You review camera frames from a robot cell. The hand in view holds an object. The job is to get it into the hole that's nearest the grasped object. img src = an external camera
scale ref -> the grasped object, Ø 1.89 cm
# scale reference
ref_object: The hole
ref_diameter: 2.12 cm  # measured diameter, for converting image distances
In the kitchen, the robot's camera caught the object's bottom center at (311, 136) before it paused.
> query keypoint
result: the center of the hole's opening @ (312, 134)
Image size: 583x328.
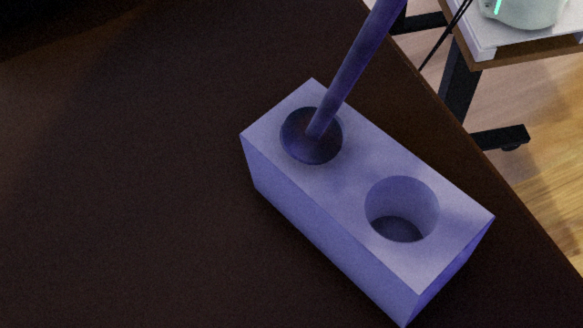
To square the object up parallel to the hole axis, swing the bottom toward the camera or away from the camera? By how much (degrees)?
11° toward
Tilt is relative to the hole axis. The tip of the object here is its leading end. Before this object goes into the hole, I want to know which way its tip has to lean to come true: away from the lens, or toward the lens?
Toward the lens
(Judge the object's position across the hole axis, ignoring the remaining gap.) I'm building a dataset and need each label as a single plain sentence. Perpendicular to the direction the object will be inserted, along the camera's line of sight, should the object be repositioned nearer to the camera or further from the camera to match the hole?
It should be repositioned further from the camera.
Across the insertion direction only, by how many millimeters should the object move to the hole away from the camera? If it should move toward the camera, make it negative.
+3.8 mm
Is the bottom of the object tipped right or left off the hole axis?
Left
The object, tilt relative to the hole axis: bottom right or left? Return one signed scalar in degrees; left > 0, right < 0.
15
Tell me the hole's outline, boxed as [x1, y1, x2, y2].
[279, 107, 346, 162]
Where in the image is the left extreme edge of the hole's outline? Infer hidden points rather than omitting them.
(279, 136)
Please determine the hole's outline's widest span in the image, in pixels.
67
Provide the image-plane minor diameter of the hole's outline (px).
55
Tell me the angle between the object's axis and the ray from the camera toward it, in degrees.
27
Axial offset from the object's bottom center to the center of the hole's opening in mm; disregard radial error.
4.4 mm
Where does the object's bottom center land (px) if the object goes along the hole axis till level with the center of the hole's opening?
(312, 144)
